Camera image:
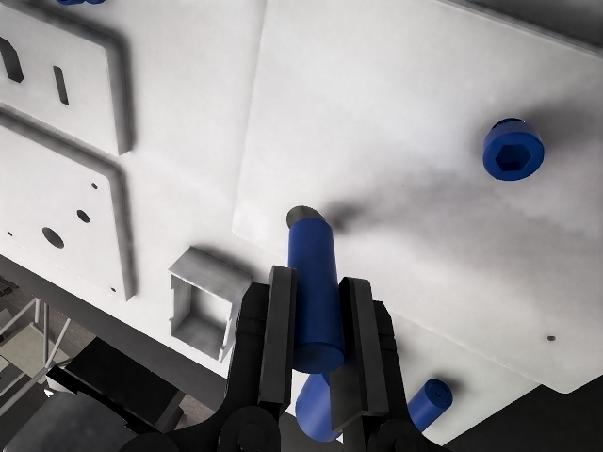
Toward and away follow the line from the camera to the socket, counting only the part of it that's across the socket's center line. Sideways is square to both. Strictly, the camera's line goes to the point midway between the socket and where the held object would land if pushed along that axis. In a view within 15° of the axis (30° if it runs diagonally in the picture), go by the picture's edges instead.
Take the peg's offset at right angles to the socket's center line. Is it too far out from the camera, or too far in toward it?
Too far in toward the camera, 4.3 mm.
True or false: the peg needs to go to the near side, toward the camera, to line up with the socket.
False
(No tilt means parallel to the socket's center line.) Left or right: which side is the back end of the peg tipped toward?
Right
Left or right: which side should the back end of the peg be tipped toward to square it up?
Left
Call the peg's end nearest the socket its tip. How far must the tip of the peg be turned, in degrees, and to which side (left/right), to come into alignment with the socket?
22 degrees, right
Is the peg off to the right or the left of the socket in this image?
The right
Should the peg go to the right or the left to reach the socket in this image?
The left
